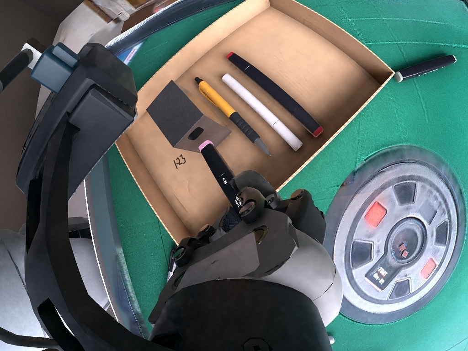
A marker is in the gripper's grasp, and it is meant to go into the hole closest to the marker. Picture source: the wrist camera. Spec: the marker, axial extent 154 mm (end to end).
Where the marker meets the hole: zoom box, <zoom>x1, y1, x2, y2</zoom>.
<zoom>150, 110, 250, 210</zoom>
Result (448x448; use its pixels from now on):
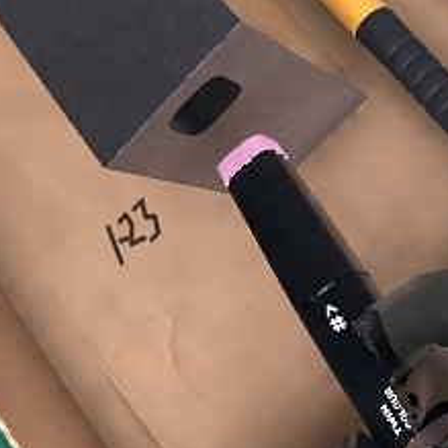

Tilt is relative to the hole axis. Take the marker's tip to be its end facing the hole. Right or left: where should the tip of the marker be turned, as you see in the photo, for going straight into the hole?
left

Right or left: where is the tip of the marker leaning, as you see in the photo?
right

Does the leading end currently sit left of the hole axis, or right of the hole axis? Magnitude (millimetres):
0.3 mm right

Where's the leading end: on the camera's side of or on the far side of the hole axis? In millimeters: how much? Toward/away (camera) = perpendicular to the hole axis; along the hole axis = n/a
6.6 mm to the far side

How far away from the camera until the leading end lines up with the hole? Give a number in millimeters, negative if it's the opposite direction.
-6.6

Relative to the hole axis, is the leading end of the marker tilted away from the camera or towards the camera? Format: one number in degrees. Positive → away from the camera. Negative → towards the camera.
4

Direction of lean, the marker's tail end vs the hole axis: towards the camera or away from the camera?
towards
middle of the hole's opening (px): [205, 106]
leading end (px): [246, 154]
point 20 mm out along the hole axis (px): [262, 175]
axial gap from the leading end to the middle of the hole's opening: 11.4 mm
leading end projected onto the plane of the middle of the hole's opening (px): [215, 116]
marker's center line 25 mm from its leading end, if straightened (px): [318, 241]
